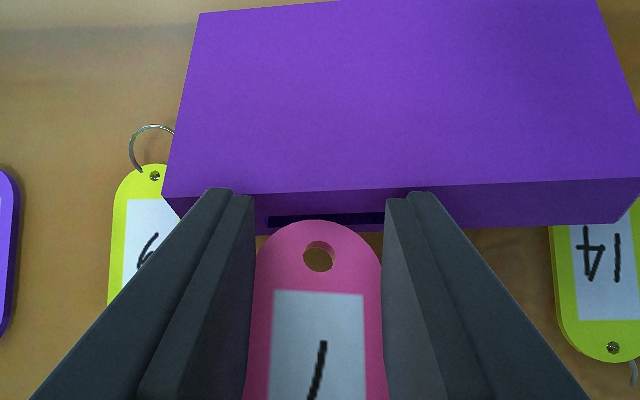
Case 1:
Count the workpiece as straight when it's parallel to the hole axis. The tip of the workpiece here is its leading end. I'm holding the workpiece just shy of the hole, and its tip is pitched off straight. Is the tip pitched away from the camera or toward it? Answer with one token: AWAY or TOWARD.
TOWARD
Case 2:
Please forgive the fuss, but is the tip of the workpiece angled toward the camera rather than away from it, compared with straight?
Yes
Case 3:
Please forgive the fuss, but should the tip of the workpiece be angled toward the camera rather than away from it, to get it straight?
No
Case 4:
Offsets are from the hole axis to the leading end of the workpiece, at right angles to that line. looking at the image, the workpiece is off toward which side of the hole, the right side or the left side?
the left side
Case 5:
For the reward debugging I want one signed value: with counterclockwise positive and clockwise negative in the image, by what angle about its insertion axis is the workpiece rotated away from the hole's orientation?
-16°
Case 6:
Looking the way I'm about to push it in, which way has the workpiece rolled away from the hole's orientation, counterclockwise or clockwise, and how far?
Clockwise, 16°.
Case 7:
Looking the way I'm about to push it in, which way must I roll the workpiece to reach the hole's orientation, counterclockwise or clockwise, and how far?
Counterclockwise, 16°.
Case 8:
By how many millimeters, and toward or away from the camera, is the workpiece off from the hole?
1.8 mm toward the camera.
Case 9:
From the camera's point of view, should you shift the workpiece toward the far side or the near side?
The far side
